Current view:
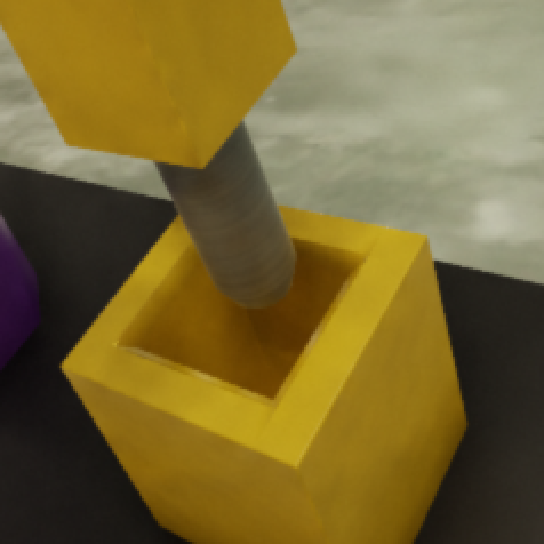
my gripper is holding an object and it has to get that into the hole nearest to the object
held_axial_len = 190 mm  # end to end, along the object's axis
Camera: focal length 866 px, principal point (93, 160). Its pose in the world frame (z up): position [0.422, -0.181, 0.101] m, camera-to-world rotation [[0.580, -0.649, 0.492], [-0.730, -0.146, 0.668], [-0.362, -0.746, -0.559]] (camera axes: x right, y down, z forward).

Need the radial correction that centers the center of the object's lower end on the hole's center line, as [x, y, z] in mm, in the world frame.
[-1.5, 2.1, 0.0]
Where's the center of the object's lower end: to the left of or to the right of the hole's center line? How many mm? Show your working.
Leading end at (262, 286), hole at (238, 301)
Gap along the axis ≈ 1.2 mm
Pushed straight in, it lands at (265, 295)
Its miss has a component of 27.7 px right
Scale that way ≈ 10.76 px/mm
Offset = 27.7 / 10.76 = 2.6 mm
=> Right, 2.6 mm
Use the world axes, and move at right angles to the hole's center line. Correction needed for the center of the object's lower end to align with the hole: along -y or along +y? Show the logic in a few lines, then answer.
Move right ≈ -2.6 mm, along [0.72, -0.69, 0.00]
Move to the far side ≈ 0.4 mm, along [0.69, 0.72, 0.00]
y: -2.6 × -0.69 + 0.4 × 0.72 = 2.1 mm
=> +y
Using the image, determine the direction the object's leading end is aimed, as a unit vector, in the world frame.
[0.01, -0.04, -1.00]
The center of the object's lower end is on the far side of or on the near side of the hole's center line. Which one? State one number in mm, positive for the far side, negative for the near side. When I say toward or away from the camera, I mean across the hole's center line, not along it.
-0.4
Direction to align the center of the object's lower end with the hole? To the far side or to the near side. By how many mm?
Far side, 0.4 mm
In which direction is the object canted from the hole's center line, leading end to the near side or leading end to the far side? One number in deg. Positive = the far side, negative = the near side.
-1
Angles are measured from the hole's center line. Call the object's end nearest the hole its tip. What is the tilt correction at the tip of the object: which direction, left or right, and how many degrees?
Left, 2°
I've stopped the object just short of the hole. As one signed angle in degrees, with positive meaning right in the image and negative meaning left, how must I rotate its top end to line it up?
2°
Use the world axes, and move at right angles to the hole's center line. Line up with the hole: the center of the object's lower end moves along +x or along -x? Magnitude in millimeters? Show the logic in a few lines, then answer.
Move right ≈ -2.6 mm, along [0.72, -0.69, 0.00]
Move to the far side ≈ 0.4 mm, along [0.69, 0.72, 0.00]
x: -2.6 × 0.72 + 0.4 × 0.69 = -1.6 mm
=> -x, 1.6 mm
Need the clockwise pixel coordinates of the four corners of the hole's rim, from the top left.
(210, 222), (360, 257), (273, 401), (120, 343)
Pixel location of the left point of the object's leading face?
(227, 299)
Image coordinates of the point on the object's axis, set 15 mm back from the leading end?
(209, 166)
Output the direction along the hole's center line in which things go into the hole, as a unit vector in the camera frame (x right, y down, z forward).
[0.36, 0.75, 0.56]
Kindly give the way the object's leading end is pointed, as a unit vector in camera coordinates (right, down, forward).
[0.40, 0.74, 0.54]
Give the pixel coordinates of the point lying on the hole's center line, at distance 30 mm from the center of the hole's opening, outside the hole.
(130, 37)
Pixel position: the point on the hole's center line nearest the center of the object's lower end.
(234, 292)
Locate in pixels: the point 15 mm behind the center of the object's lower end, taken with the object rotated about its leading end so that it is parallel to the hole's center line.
(216, 165)
